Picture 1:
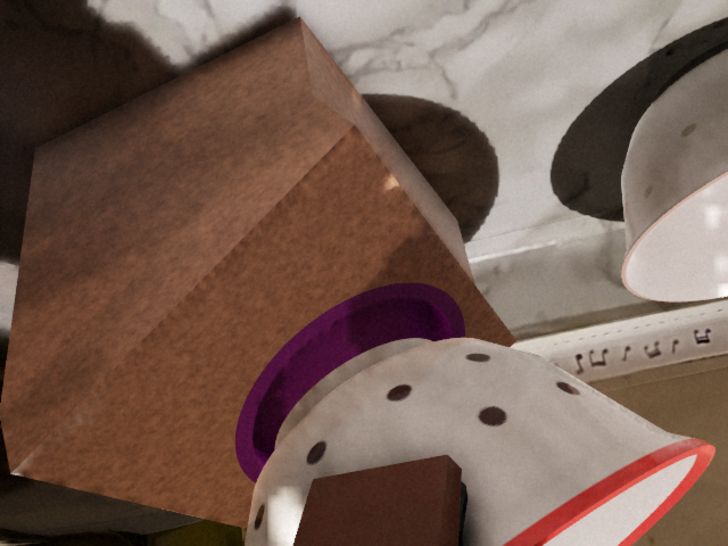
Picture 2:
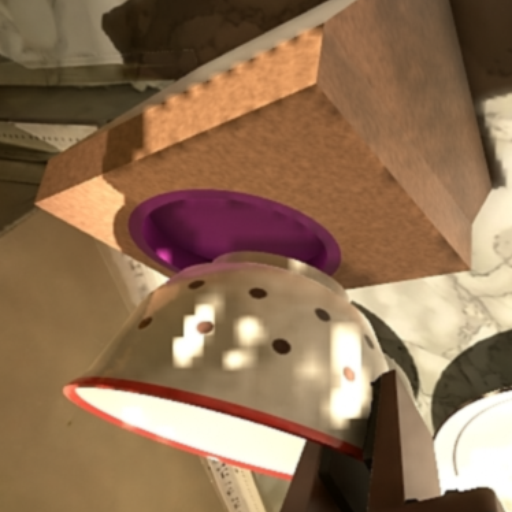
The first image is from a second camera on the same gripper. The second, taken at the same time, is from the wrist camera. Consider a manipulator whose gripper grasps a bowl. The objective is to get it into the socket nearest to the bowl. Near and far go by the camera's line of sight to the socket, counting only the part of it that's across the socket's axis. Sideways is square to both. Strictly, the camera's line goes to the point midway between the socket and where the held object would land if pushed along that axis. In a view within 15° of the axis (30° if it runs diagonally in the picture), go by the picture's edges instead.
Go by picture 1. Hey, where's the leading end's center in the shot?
[365, 409]
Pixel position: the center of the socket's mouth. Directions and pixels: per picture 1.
[360, 394]
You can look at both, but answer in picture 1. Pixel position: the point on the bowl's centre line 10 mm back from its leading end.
[384, 438]
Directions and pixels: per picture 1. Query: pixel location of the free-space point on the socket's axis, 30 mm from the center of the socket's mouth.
[414, 462]
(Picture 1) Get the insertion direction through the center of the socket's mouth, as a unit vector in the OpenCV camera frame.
[-0.53, -0.53, 0.66]
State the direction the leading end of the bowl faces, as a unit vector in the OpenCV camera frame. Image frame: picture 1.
[-0.50, -0.63, 0.59]
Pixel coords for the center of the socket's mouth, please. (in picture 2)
[234, 249]
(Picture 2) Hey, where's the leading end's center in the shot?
[279, 289]
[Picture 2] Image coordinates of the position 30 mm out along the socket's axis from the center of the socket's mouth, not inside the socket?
[222, 317]
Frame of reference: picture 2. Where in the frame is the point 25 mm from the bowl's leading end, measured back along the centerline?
[261, 350]
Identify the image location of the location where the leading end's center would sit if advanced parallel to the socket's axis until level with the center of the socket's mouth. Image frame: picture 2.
[285, 241]
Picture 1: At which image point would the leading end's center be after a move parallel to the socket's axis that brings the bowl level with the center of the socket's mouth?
[328, 362]
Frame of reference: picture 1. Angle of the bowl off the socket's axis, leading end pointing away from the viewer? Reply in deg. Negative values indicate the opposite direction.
-6
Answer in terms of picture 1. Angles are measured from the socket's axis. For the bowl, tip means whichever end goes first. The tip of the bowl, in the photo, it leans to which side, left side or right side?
right
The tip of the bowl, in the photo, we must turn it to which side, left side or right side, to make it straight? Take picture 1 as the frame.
left
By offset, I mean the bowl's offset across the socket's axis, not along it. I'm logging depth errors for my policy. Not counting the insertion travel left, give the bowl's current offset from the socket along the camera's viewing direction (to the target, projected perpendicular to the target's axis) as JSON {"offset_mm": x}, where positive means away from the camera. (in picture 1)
{"offset_mm": -24.1}
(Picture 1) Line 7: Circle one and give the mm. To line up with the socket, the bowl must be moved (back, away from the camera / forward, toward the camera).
Back, away from the camera, 24.1 mm
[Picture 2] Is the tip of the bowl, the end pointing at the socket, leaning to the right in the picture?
Yes
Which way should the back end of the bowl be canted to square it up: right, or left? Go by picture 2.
It should be canted right.
